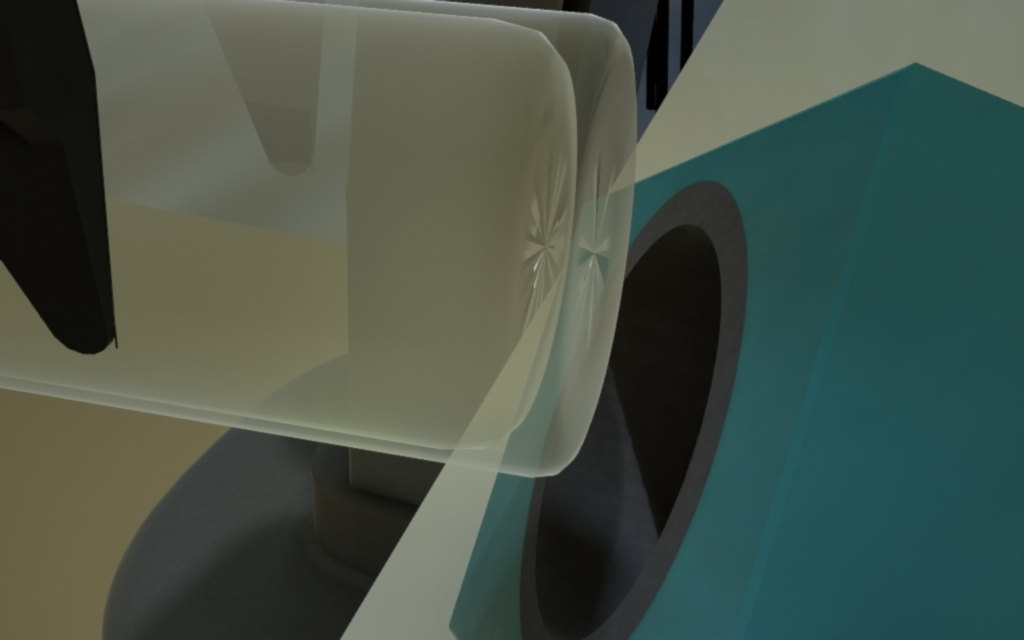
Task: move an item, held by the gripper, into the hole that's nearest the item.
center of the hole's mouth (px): [617, 427]
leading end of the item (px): [603, 254]
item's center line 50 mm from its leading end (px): [261, 210]
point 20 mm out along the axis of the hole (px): [490, 385]

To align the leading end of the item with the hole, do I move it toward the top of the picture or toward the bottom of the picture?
down

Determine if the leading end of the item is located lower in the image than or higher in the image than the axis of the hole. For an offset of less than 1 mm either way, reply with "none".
higher

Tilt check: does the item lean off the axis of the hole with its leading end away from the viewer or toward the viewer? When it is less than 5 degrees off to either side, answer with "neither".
toward

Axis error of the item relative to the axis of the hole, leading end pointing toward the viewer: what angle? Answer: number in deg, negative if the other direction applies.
23.4

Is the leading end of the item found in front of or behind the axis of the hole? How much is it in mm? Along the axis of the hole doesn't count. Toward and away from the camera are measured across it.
in front, 11 mm

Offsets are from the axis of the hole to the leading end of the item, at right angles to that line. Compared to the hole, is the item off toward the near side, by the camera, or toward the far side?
Toward the near side, 11 mm.

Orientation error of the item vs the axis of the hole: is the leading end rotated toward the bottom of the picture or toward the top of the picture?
up

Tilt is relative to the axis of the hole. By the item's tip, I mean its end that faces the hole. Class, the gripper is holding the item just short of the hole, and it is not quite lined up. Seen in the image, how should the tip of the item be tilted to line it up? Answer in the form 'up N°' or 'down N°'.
down 10.8°
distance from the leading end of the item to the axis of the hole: 25 mm
